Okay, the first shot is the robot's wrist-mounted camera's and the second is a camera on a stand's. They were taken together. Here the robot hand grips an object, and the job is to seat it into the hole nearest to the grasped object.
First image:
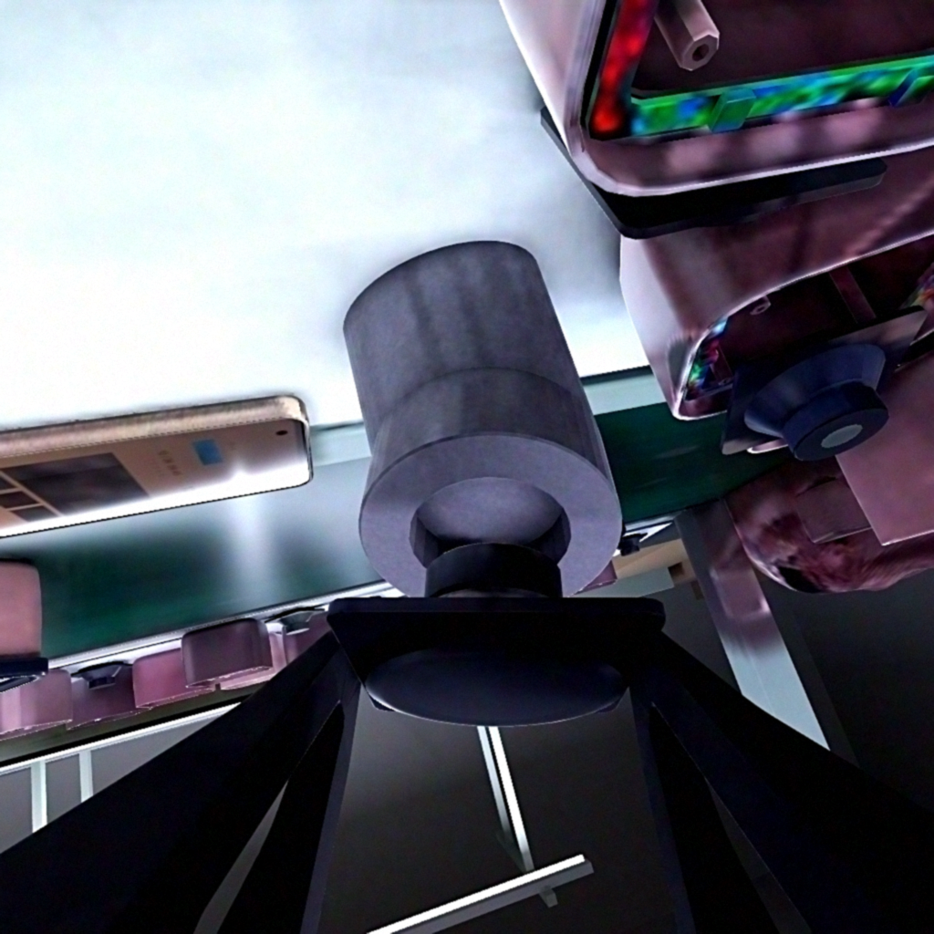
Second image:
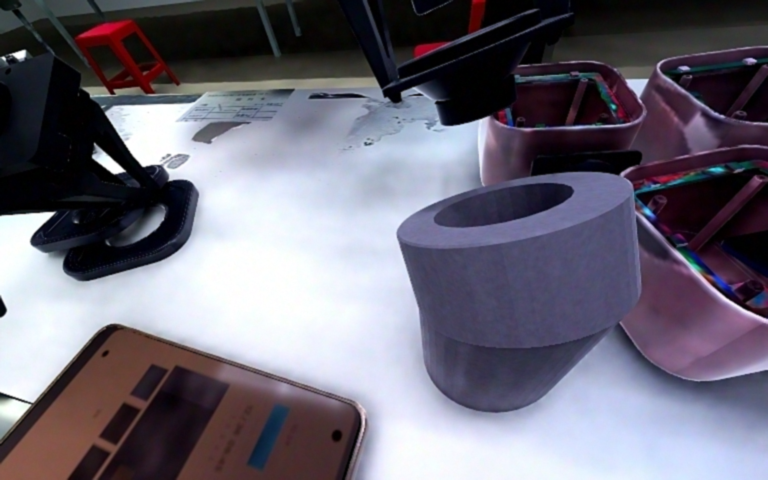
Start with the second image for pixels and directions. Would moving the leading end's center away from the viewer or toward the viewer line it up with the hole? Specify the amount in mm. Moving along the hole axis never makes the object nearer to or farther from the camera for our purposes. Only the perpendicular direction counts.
toward, 21.0 mm
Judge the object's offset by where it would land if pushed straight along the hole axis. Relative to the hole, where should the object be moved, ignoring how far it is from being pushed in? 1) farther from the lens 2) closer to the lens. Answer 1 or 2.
2
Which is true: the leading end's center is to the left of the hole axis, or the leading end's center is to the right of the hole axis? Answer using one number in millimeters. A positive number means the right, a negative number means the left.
-0.5
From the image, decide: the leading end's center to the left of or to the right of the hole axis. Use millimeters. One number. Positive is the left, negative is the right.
0.5
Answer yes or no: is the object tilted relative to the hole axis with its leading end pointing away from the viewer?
yes
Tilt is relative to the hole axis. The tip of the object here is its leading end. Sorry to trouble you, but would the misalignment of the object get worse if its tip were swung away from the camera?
Yes
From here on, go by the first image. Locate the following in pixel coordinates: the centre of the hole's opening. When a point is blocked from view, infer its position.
[489, 538]
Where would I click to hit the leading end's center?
[493, 575]
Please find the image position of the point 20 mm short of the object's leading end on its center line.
[494, 671]
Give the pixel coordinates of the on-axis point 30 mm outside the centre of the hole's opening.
[492, 633]
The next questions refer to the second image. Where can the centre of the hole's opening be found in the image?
[497, 203]
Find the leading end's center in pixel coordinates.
[477, 112]
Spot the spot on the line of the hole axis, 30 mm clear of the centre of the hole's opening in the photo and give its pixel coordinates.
[478, 110]
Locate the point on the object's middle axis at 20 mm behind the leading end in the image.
[464, 52]
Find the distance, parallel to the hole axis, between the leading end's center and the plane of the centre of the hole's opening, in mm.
30.1 mm
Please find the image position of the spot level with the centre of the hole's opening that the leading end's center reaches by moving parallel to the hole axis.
[493, 190]
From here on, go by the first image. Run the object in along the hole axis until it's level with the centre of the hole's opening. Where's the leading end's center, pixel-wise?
[490, 479]
